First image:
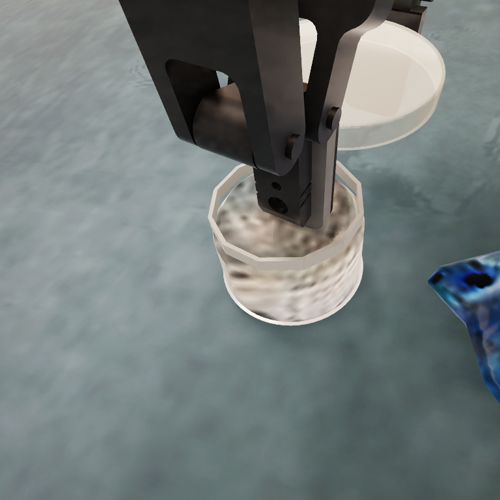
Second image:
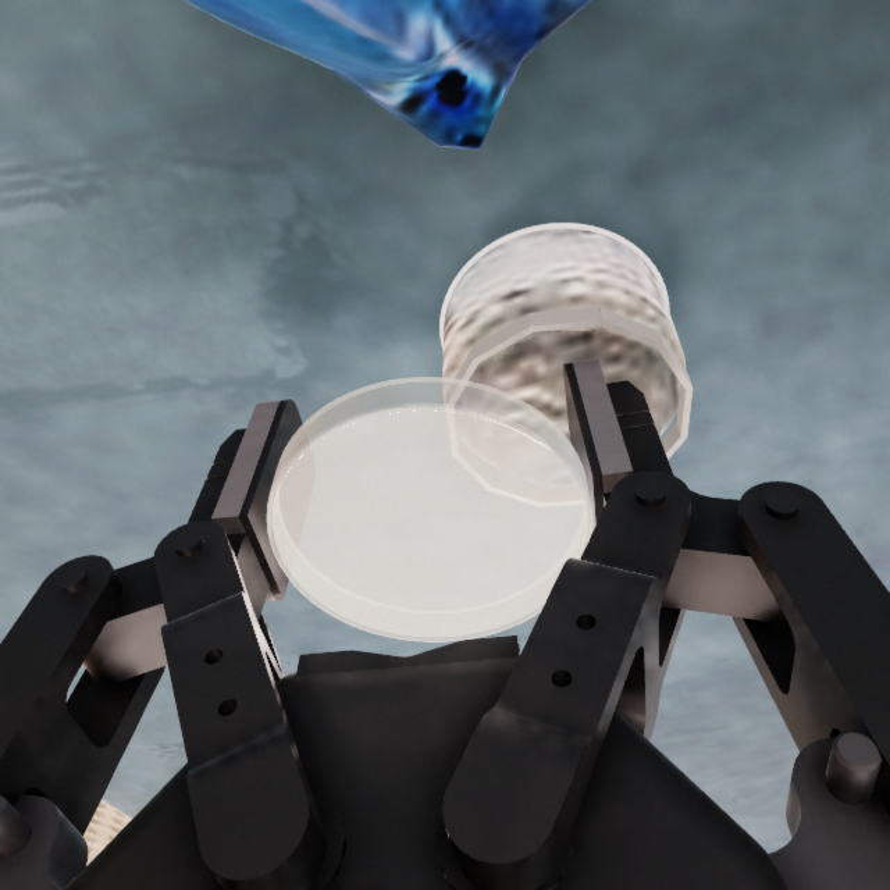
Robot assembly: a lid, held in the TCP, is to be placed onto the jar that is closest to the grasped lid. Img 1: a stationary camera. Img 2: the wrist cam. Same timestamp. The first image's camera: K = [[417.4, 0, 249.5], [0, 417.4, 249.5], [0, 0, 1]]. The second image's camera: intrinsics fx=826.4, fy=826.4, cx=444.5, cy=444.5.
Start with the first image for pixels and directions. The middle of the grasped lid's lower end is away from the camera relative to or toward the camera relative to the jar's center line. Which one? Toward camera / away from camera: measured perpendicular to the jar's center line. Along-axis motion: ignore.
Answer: Away
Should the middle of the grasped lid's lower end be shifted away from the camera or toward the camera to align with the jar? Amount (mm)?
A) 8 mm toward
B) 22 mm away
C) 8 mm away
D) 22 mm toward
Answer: D
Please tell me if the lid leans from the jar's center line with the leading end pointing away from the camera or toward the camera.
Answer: Away
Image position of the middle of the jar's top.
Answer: (284, 200)
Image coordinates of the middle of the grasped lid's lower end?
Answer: (338, 86)
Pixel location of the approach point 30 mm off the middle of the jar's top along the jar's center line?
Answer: (275, 124)
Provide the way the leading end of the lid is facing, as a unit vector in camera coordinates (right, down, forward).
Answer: [0.07, 0.58, 0.81]
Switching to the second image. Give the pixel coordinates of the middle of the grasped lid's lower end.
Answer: (430, 509)
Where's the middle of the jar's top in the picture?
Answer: (568, 422)
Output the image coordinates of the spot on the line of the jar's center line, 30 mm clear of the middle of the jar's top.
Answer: (584, 528)
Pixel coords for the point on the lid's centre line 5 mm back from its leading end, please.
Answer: (430, 527)
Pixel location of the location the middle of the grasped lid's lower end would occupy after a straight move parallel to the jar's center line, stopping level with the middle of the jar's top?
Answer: (433, 416)
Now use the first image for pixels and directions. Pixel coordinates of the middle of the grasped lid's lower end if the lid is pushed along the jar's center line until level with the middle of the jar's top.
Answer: (337, 154)
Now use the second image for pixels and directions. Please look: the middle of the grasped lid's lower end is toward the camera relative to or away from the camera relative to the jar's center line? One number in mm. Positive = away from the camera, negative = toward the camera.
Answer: -4
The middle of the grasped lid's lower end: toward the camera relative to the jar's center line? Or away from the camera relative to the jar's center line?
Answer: Toward
